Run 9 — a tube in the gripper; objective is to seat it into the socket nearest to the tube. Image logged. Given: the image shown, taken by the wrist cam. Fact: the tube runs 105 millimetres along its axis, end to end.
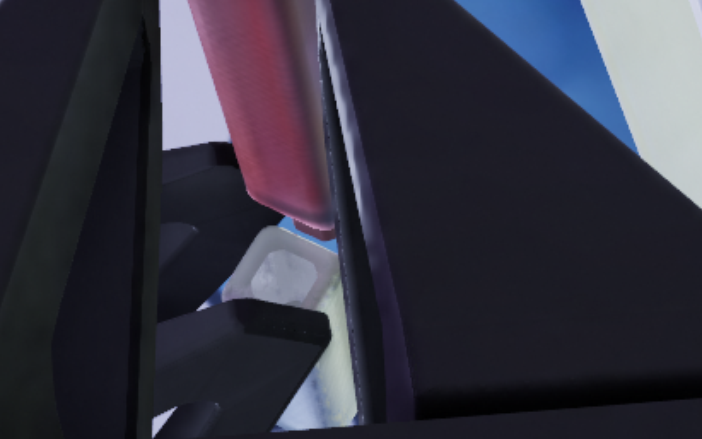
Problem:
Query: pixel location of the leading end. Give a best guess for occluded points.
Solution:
[322, 213]
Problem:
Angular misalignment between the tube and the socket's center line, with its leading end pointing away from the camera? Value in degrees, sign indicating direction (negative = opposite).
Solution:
1
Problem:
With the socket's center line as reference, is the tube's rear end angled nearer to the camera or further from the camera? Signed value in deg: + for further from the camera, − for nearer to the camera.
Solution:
-1
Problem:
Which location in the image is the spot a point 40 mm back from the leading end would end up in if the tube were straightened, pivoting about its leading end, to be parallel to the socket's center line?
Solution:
[283, 47]
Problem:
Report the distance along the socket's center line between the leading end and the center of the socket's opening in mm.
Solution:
3.2 mm
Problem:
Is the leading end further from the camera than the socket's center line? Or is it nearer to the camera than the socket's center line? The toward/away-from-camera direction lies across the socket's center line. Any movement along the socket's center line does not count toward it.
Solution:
further
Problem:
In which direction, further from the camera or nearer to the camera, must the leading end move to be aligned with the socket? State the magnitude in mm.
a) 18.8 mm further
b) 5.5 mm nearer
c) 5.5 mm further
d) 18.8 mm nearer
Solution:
b
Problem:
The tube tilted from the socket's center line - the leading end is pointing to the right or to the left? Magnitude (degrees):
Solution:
0 degrees
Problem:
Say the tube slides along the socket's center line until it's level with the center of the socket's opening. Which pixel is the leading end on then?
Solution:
[325, 224]
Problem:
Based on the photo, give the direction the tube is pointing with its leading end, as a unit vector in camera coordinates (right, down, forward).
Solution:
[0.05, 0.53, 0.84]
